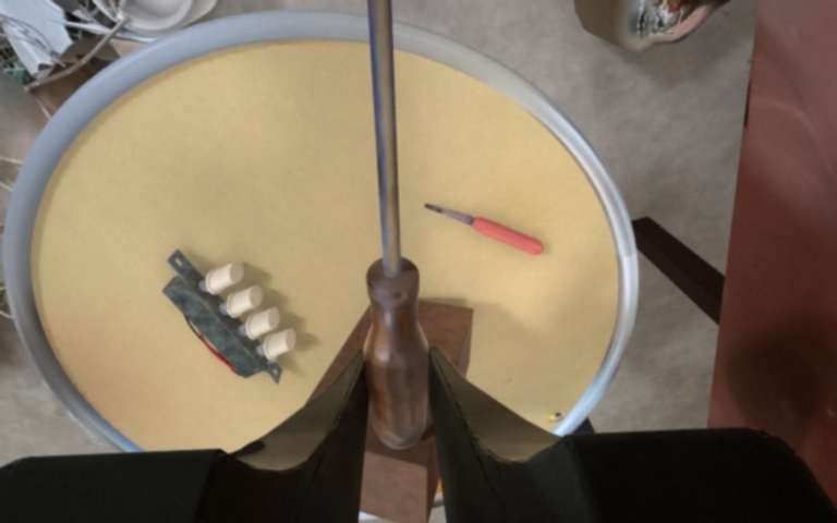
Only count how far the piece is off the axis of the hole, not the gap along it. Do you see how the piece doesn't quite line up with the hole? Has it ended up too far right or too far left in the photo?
It's ended up too far left.
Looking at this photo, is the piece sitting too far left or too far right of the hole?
It's sitting too far left.
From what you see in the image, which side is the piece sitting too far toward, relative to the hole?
The left
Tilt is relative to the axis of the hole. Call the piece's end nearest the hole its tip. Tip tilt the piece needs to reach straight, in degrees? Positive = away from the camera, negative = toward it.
-11.3°
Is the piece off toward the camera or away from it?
toward
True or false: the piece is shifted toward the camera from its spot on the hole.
True
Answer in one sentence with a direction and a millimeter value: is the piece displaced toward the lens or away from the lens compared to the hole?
It is displaced 12.7 mm toward the lens.
